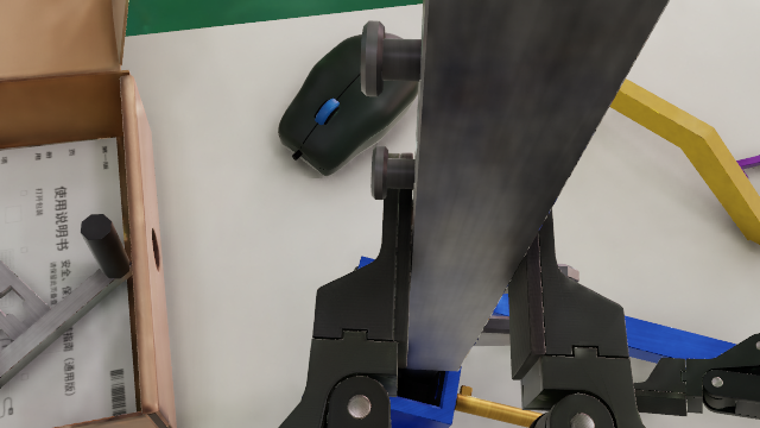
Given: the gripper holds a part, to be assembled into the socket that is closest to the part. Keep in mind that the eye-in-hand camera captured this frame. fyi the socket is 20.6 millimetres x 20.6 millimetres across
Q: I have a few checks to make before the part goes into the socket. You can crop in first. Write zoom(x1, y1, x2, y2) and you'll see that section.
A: zoom(350, 218, 560, 428)
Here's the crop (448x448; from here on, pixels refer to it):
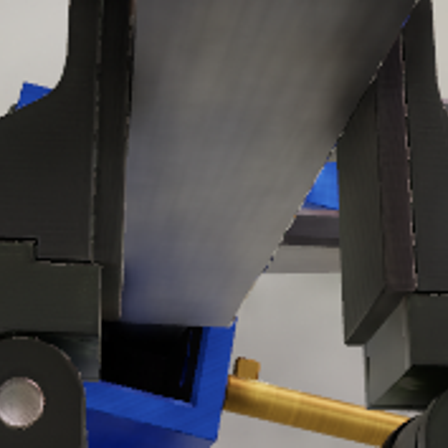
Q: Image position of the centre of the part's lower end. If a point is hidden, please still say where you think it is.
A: (175, 266)
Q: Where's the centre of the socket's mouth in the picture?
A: (146, 333)
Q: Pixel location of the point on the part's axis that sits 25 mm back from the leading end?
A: (182, 237)
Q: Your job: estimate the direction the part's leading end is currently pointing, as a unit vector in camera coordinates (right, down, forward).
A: [0.02, 0.35, 0.94]
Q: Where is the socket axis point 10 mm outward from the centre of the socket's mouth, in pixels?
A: (156, 318)
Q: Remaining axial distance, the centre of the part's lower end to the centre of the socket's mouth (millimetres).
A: 21.9 mm
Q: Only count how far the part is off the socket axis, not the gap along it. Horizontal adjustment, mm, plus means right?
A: -1.4 mm
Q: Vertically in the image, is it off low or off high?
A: High
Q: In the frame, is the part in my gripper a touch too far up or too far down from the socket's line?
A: up
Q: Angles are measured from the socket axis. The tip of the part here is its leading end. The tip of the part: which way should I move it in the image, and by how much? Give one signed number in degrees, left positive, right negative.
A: 8°
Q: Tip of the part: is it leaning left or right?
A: Right.
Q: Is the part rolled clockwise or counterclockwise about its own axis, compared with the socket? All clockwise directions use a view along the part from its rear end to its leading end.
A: counterclockwise
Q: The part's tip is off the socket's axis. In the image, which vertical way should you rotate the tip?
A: Down
